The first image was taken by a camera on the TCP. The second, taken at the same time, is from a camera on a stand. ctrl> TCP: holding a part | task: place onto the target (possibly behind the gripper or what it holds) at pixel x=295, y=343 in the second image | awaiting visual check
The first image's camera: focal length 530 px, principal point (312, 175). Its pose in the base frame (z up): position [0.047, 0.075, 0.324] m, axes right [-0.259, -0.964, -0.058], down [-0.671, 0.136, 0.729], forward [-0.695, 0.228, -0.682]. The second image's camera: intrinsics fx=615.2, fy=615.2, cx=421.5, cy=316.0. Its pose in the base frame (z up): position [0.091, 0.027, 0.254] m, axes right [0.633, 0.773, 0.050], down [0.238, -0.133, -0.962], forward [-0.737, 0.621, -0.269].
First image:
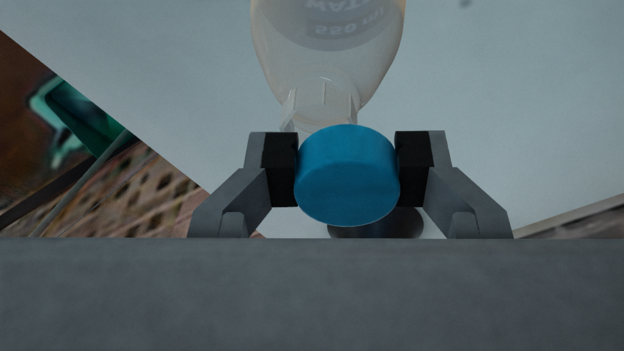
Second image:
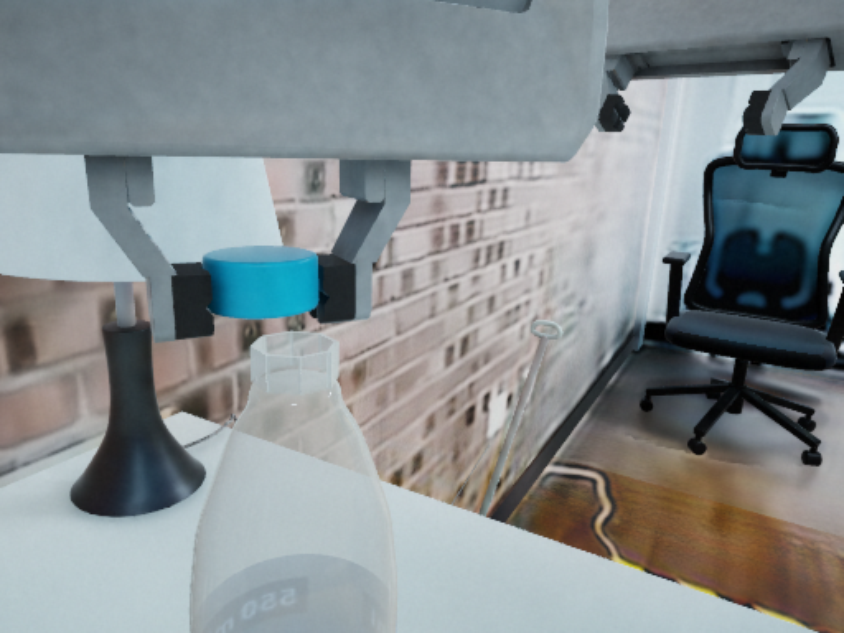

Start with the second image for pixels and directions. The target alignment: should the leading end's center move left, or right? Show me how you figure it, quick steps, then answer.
Leading end at (263, 306), target at (295, 343)
Gap along the axis ≈ 12.2 mm
Pushed straight on, it lands at (264, 347)
Its miss has a component of 31.3 px left
Scale that way ≈ 3.53 px/mm
Offset = 31.3 / 3.53 = 8.9 mm
=> Right
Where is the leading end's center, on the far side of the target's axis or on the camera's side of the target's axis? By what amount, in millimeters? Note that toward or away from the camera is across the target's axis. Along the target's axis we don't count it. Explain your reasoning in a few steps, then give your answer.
The second image: leading end at (263, 306), target at (295, 343)
The first image: leading end at (346, 159), target at (318, 133)
Let g be the gap along the axis, d the offset away from the second image's camera, and s the offset to the right in the second image
s ≈ -8.9 mm
In the second image it looks 10.7 mm out along the axis: 0.95 g + 0.31 d + 0.01 s = 10.7
In the first image it looks 7.3 mm out along the axis: 0.67 g + 0.73 d - 0.12 s = 7.3
Solving: g = 12.2 mm, d = -2.7 mm
=> 2.7 mm to the camera's side
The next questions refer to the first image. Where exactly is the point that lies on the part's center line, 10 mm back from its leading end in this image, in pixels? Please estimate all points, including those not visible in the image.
(346, 183)
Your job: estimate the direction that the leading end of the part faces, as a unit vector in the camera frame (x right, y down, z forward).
[0.04, -0.74, 0.67]
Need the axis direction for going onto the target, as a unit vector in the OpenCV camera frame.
[0.06, -0.73, 0.68]
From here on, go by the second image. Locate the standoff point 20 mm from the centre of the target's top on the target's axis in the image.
(294, 277)
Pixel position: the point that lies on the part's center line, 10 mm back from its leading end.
(261, 271)
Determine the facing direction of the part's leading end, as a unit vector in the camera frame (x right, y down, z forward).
[-0.03, 0.97, 0.26]
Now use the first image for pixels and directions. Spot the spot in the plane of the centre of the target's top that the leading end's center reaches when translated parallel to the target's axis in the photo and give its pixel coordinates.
(346, 132)
